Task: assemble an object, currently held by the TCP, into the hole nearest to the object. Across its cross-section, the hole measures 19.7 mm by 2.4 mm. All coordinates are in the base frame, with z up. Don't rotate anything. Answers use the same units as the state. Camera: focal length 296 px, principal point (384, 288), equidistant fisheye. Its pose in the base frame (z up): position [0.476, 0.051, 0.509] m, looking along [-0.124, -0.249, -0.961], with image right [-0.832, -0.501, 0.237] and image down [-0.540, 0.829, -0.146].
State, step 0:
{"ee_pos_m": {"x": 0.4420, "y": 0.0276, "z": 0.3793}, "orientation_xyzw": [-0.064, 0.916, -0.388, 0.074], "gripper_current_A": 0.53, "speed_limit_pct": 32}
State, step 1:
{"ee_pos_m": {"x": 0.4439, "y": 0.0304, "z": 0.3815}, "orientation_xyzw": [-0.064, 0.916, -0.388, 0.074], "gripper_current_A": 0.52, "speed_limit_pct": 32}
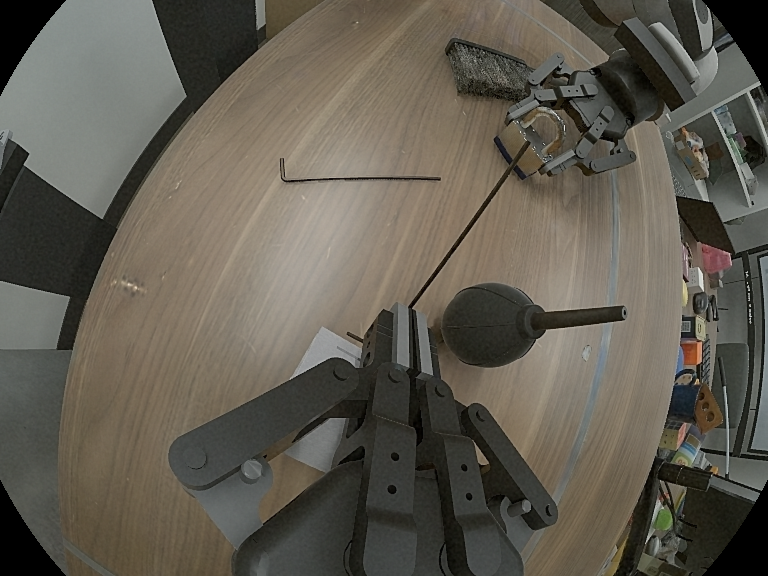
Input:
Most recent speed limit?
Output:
32%
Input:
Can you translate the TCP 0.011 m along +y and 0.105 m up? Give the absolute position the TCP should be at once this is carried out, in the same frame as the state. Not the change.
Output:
{"x": 0.4439, "y": 0.0414, "z": 0.4865}
